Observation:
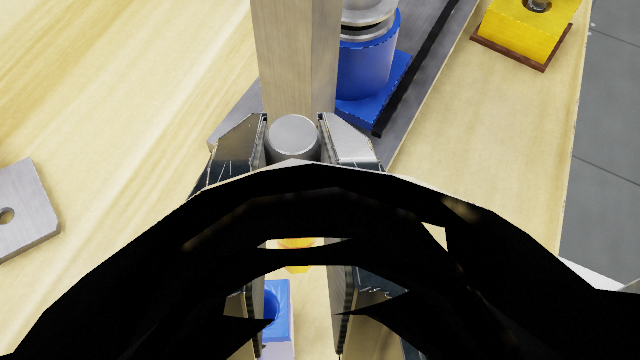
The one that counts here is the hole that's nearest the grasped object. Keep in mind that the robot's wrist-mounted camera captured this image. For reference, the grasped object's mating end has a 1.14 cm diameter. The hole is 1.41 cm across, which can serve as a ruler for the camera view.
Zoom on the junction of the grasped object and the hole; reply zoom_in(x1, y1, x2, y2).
zoom_in(190, 150, 400, 360)
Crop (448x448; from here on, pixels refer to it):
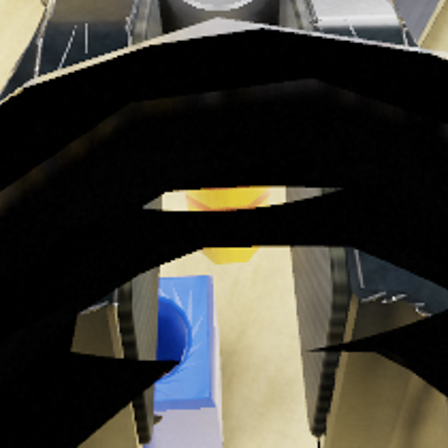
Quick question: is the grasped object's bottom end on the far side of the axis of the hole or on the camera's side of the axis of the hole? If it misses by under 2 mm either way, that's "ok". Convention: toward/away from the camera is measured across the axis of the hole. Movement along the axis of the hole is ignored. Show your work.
Bottom at (229, 228), hole at (146, 338)
Gap along the axis ≈ 34.8 mm
Pushed straight in, it lands at (232, 297)
Its miss has a component of 21.1 px away from the camera
Scale that way ≈ 5.47 px/mm
Offset = 21.1 / 5.47 = 3.9 mm
=> Far side
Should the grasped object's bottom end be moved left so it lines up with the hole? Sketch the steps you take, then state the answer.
Bottom at (229, 228), hole at (146, 338)
Gap along the axis ≈ 34.8 mm
Pushed straight in, it lands at (232, 297)
Its miss has a component of 92.0 px right
Scale that way ≈ 5.61 px/mm
Offset = 92.0 / 5.61 = 16.4 mm
=> Yes
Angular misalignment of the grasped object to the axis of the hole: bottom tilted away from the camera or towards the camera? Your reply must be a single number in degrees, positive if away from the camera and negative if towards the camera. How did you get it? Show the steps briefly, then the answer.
If it were straight, the grasped object would be seen about 21° from end-on
It's seen about 22° from end-on
Its top leans 22 - 21 = 1° away from the camera, so its bottom points towards the camera
=> -1
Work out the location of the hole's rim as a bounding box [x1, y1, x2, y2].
[104, 297, 188, 381]
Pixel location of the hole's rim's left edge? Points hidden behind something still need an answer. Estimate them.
(104, 347)
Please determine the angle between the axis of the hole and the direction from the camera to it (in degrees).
16°
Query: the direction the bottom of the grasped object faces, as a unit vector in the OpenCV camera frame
[-0.03, 0.52, 0.85]
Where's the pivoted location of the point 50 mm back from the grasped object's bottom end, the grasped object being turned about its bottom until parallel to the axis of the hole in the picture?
(219, 59)
